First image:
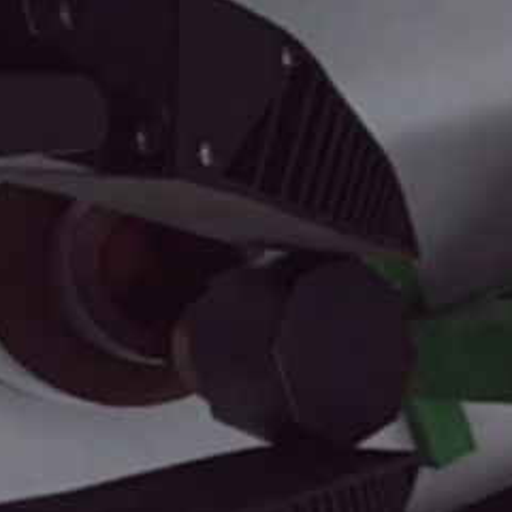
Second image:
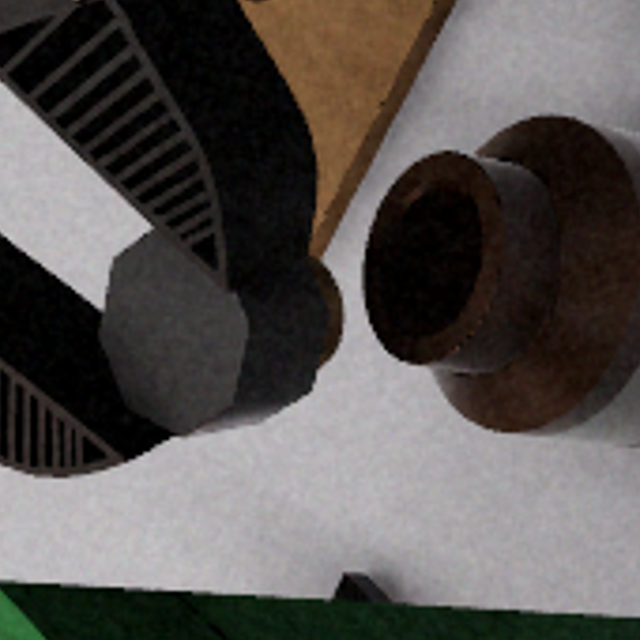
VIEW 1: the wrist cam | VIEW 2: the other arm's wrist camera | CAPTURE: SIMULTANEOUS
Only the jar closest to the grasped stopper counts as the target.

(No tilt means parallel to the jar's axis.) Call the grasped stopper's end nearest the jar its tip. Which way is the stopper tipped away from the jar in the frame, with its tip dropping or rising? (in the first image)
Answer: rising
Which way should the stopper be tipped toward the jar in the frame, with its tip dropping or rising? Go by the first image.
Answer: dropping
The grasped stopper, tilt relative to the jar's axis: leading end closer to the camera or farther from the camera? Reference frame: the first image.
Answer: closer
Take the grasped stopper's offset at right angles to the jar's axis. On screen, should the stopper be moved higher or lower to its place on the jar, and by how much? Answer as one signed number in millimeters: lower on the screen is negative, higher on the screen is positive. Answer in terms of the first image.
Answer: +14.2 mm
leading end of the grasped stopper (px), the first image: (221, 348)
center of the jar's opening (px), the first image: (177, 270)
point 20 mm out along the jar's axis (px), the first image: (227, 265)
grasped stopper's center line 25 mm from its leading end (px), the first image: (333, 351)
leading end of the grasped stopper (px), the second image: (299, 313)
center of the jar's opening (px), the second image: (428, 258)
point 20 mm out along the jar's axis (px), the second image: (328, 240)
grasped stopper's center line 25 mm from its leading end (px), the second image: (189, 328)
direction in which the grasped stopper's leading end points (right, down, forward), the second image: [0.73, -0.17, 0.66]
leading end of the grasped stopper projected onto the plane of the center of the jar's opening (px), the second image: (383, 325)
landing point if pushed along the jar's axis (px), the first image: (178, 348)
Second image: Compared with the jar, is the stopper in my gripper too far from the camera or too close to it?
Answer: It's too far from the camera.
